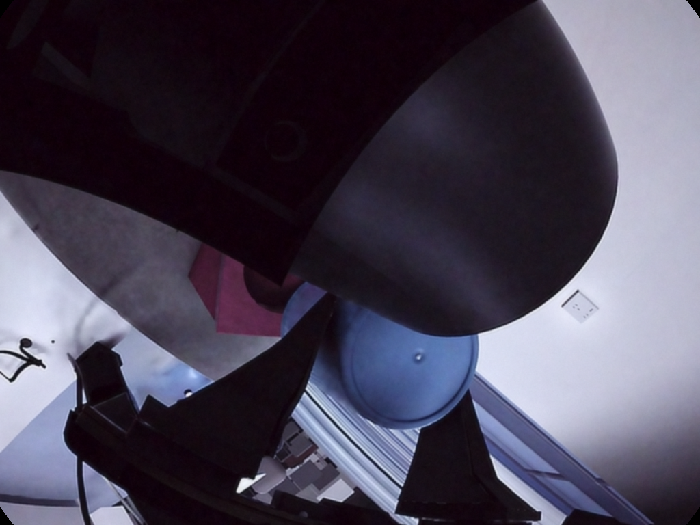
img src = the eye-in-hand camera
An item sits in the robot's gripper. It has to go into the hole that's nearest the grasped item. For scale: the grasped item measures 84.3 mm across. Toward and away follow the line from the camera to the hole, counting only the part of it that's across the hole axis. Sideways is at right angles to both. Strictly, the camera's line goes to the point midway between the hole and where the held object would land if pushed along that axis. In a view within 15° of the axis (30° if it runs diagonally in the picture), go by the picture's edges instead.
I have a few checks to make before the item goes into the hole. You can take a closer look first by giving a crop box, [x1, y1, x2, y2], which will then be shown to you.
[190, 120, 520, 450]
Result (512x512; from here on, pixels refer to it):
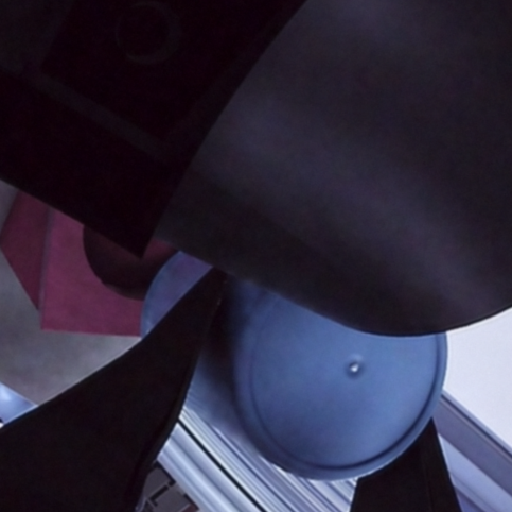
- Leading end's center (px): (235, 327)
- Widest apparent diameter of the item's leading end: 185 px
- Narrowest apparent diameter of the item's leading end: 179 px
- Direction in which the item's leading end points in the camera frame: [-0.27, 0.14, 0.95]
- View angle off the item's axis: 15°
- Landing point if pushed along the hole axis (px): (161, 282)
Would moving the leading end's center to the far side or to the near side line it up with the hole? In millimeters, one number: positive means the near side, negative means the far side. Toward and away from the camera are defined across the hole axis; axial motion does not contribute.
22
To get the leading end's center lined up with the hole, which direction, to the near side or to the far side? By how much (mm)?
Near side, 22 mm
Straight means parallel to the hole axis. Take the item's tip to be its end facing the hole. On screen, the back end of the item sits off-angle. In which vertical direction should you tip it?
Down
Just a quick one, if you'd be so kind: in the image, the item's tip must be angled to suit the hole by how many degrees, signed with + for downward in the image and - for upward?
-5°
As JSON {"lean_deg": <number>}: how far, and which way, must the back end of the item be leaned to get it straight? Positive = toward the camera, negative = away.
{"lean_deg": -16}
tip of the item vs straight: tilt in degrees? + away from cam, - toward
+16°
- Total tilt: 17°
